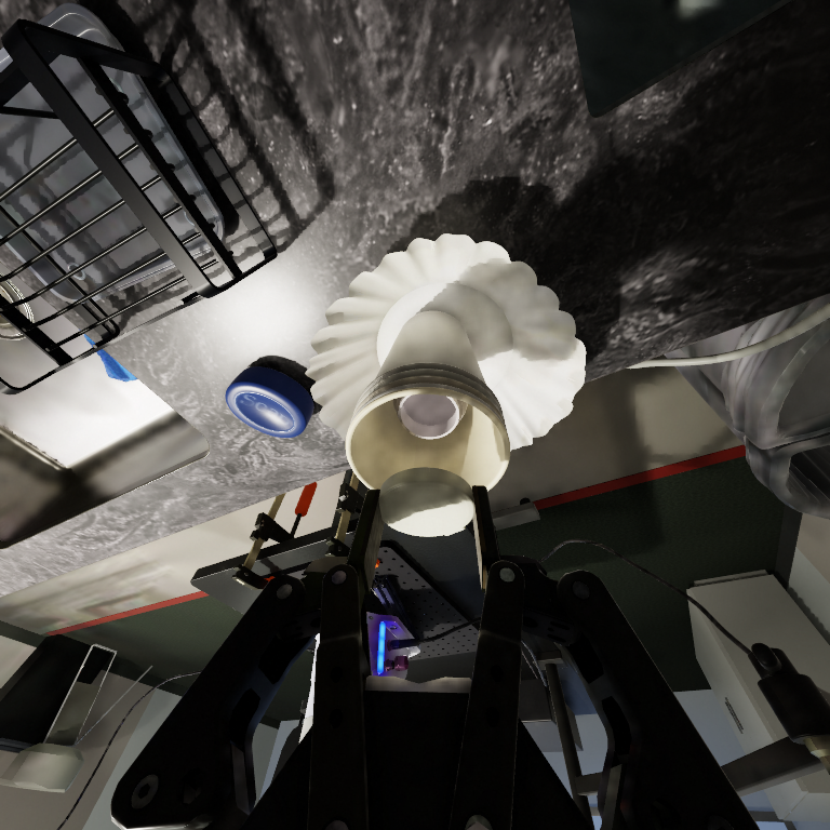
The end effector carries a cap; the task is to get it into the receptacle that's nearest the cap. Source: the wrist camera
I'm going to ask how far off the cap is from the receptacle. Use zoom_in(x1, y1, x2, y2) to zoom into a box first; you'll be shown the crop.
zoom_in(320, 340, 600, 620)
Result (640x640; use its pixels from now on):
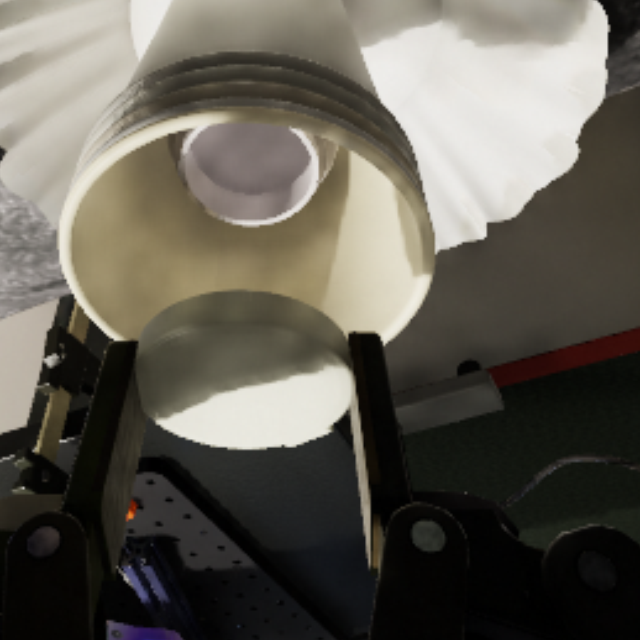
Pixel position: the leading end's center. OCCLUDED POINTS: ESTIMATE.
(242, 359)
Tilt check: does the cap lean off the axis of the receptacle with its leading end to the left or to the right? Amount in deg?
Left, 1°
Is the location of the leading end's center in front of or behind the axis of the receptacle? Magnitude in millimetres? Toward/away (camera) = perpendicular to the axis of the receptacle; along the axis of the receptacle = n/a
In front, 0.3 mm
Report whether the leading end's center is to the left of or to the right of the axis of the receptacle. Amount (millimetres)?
Right, 0.5 mm
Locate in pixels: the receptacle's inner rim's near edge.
(248, 122)
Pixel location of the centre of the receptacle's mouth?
(243, 267)
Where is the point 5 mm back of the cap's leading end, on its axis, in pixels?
(242, 380)
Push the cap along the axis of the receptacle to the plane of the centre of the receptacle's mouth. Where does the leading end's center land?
(245, 266)
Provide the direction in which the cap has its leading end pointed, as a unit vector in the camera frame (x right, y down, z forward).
[0.04, -0.65, 0.75]
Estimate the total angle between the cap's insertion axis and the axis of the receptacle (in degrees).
3°
